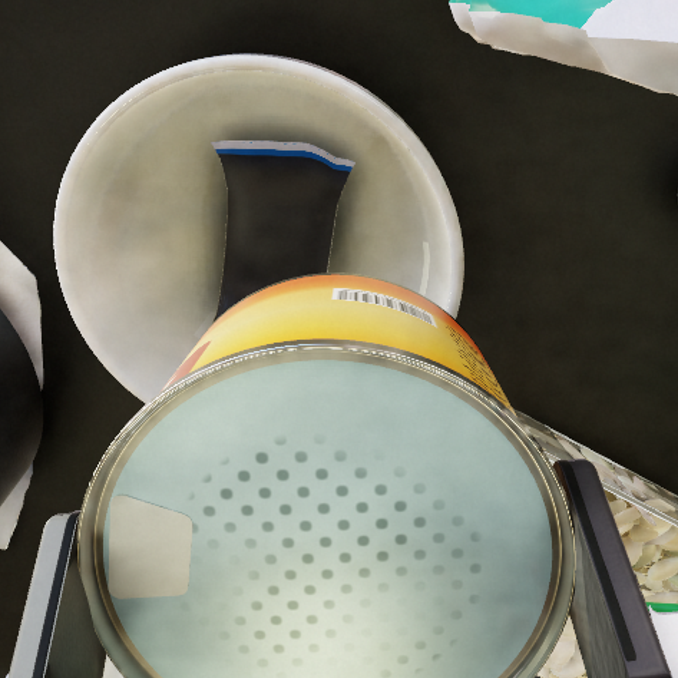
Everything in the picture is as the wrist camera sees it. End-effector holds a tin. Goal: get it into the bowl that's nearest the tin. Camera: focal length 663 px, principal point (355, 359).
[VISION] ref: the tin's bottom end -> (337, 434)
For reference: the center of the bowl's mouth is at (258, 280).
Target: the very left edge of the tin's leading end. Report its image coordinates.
(175, 397)
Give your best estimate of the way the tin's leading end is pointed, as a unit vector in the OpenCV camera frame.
[0.00, -0.32, 0.95]
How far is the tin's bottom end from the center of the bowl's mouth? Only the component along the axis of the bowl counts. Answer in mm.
35.2 mm
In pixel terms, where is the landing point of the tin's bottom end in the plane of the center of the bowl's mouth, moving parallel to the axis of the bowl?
(343, 367)
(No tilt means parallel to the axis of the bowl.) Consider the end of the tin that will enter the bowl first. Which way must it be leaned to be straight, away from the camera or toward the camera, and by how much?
Toward the camera, 10°
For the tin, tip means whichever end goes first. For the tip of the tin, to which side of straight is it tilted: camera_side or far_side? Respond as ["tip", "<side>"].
["tip", "far_side"]
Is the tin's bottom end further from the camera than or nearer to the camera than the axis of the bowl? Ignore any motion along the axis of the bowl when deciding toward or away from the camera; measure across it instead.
further
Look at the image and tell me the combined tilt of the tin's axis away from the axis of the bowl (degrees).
10
